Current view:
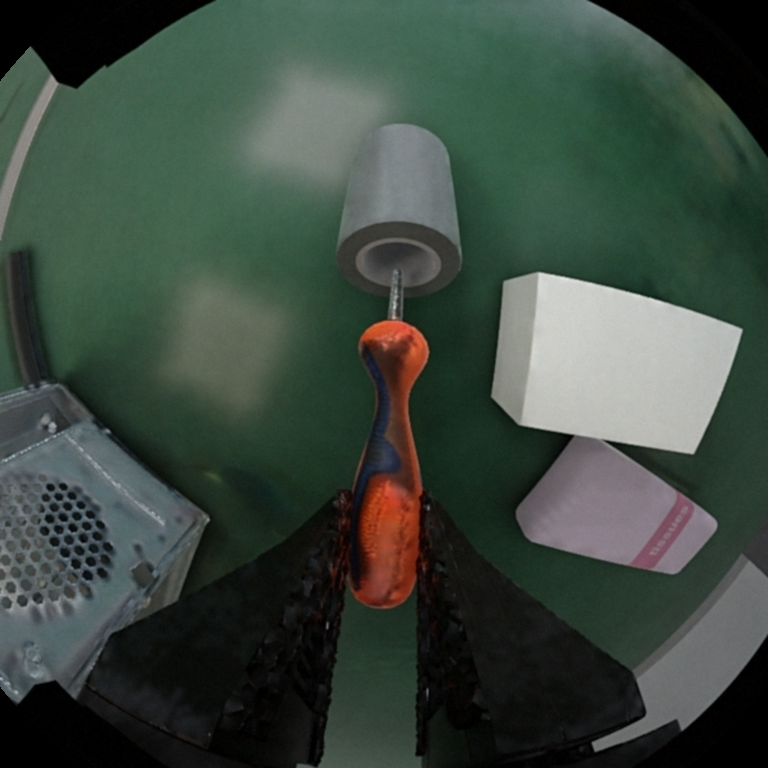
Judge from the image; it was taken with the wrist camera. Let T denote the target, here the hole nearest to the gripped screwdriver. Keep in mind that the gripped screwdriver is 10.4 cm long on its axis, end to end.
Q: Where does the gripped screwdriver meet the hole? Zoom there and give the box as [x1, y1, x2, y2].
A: [210, 130, 570, 490]
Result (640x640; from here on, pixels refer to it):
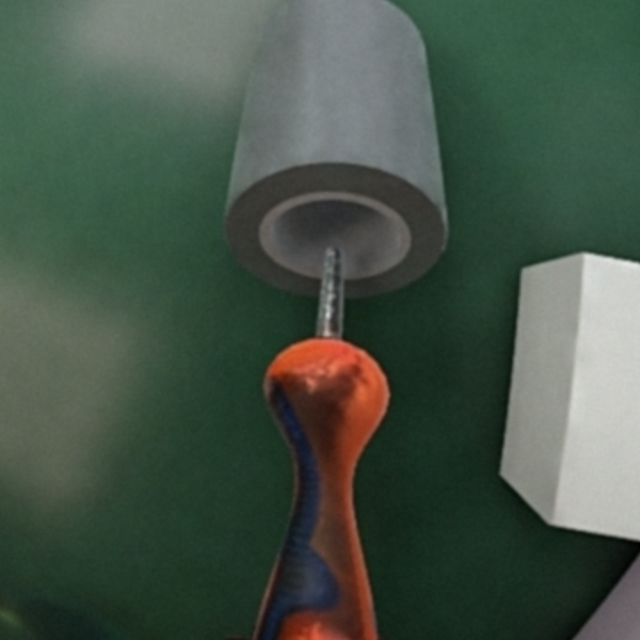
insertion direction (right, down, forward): [0.05, -0.95, 0.31]
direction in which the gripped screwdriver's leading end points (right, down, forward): [0.05, -1.00, 0.06]
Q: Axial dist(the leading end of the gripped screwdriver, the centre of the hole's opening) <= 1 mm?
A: yes
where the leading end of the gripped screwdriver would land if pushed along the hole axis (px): (334, 249)
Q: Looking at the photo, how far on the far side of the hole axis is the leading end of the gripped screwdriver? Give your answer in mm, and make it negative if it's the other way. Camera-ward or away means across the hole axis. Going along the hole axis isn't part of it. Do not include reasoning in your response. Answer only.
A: 3
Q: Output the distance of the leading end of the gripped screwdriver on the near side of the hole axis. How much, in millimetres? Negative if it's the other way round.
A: -3
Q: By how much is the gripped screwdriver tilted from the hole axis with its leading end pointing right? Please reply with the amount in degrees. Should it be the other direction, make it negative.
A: 1
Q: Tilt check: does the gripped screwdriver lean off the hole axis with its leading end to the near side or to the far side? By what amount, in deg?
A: 15° to the near side
